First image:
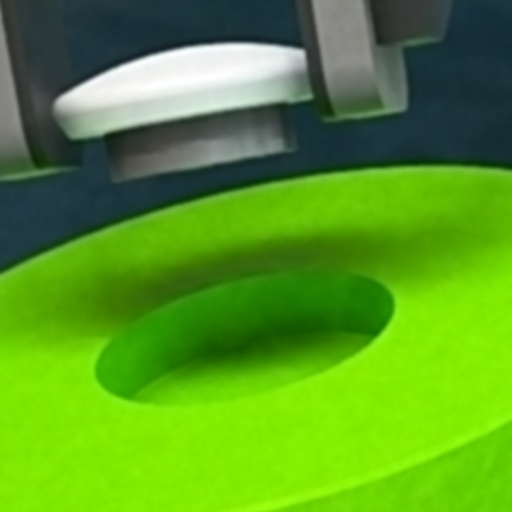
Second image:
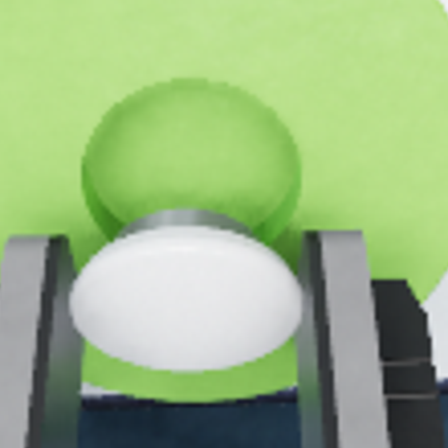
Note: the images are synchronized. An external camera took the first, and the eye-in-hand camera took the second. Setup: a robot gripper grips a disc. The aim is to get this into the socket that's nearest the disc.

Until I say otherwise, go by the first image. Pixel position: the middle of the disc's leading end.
(204, 165)
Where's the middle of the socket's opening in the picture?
(244, 336)
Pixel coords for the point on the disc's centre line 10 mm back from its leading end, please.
(187, 68)
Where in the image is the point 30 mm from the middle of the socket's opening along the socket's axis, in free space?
(177, 70)
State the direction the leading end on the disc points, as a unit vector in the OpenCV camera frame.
[0.17, 0.98, 0.02]
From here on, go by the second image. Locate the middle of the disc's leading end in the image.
(187, 255)
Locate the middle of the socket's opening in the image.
(191, 181)
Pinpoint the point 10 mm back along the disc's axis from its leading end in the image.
(186, 324)
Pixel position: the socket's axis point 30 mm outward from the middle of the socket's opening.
(189, 309)
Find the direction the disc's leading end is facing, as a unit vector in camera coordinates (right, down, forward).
[0.01, -0.85, 0.52]
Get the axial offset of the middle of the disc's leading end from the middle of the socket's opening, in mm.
19 mm
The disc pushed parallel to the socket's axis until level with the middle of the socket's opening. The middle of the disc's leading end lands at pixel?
(188, 178)
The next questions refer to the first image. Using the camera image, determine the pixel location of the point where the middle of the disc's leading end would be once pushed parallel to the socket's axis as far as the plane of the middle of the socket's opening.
(248, 337)
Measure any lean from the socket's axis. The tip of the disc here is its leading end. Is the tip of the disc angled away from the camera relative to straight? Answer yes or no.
no
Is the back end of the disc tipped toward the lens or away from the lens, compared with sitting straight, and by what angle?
Away from the lens, 21°
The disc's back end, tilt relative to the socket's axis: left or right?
right
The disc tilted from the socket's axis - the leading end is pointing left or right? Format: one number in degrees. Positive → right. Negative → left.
-4
